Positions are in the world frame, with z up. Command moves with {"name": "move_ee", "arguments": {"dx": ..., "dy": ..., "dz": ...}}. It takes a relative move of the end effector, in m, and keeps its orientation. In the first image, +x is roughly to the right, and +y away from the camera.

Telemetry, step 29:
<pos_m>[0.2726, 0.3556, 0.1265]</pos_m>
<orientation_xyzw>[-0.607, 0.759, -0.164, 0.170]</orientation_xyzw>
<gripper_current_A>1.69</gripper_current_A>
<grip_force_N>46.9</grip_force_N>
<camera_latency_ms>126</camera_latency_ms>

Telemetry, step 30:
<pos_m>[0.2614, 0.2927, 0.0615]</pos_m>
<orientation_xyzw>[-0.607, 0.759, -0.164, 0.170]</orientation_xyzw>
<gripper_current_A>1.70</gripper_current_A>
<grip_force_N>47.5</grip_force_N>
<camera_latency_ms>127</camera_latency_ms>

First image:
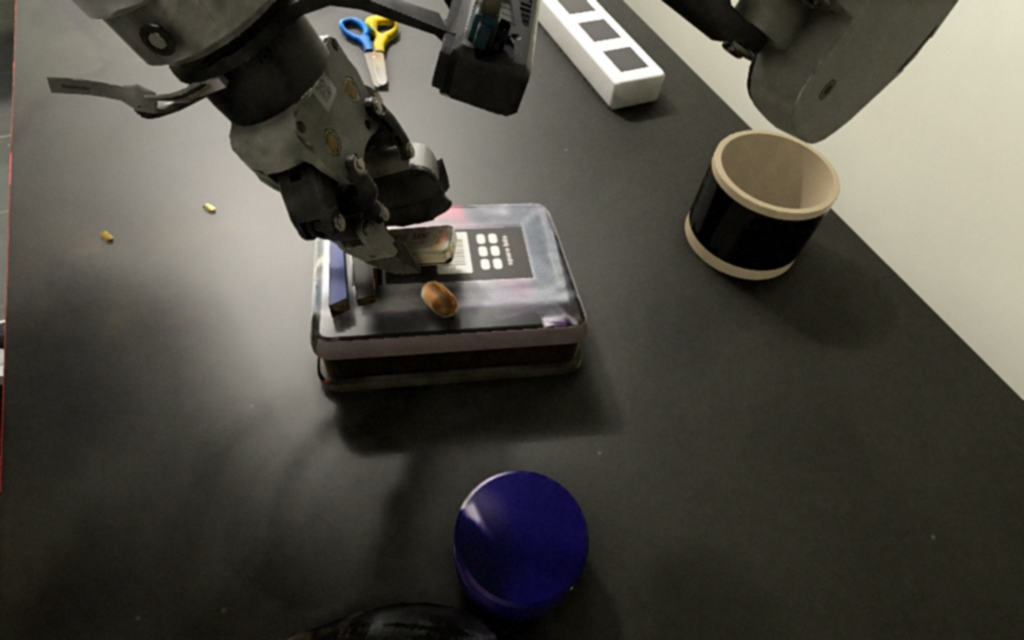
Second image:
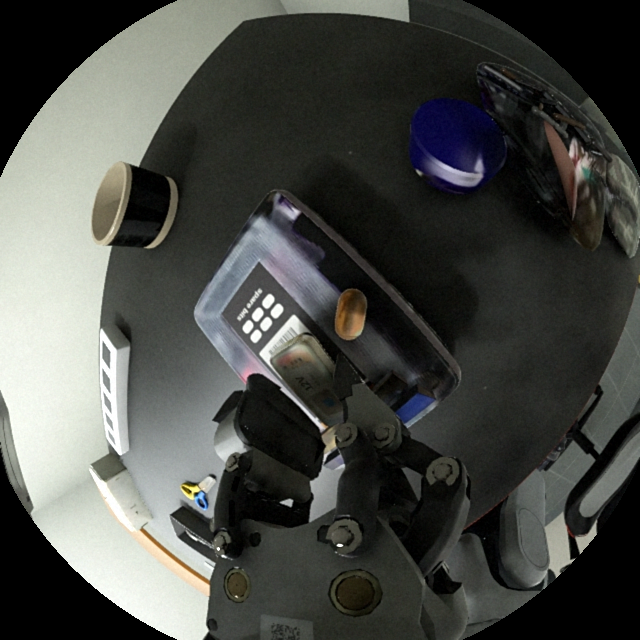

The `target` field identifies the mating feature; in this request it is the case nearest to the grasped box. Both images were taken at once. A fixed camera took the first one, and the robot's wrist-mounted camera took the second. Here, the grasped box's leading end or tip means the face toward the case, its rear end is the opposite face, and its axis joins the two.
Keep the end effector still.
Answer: {"name": "move_ee", "arguments": {"dx": 0.0000, "dy": 0.0000, "dz": 0.0000}}
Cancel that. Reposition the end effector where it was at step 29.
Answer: {"name": "move_ee", "arguments": {"dx": 0.0112, "dy": 0.0629, "dz": 0.0650}}
